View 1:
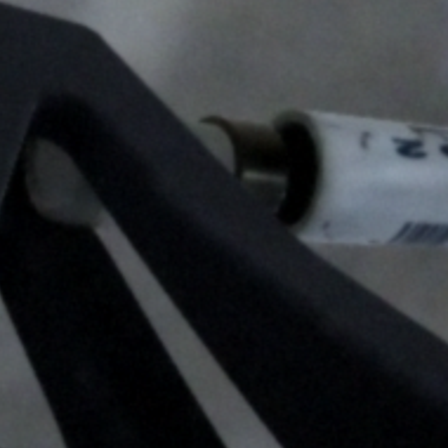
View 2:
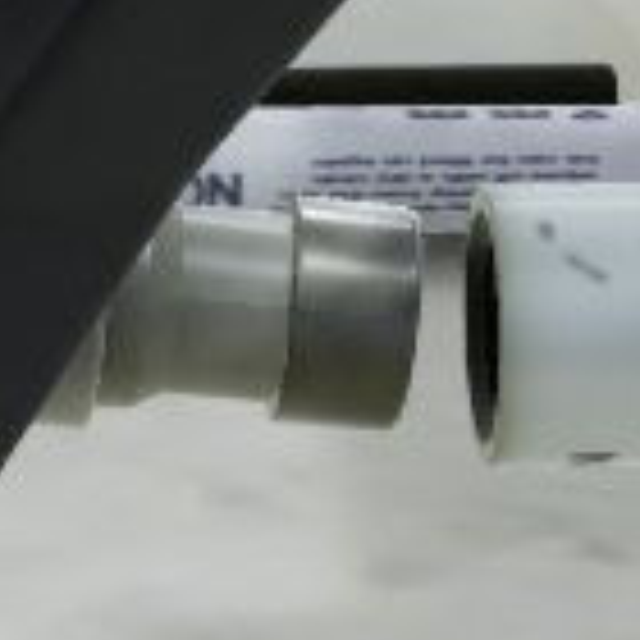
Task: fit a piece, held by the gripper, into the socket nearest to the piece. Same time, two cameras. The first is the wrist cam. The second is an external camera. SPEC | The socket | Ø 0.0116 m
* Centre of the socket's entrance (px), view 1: [285, 173]
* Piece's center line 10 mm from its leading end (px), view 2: [207, 302]
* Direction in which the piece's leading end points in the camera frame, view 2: [0.97, 0.09, 0.24]
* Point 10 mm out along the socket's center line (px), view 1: [205, 165]
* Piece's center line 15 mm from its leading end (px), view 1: [137, 162]
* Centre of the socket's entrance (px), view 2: [481, 327]
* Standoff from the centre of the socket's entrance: 4.0 mm
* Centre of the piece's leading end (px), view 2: [403, 321]
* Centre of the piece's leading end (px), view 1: [255, 174]

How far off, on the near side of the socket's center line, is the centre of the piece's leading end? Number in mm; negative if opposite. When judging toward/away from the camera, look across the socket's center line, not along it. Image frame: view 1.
0.4

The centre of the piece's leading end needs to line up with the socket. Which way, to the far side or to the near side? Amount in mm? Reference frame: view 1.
0.4 mm to the far side
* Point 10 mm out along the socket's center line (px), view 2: [285, 330]
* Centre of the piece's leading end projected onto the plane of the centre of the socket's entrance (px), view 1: [286, 177]

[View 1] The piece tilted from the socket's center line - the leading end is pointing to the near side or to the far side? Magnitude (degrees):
7 degrees to the far side

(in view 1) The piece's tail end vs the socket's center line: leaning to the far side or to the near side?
Near side
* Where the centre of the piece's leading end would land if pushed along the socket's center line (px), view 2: [482, 320]

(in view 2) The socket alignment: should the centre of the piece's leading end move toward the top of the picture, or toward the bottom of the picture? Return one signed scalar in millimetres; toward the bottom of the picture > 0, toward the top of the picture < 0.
0.4
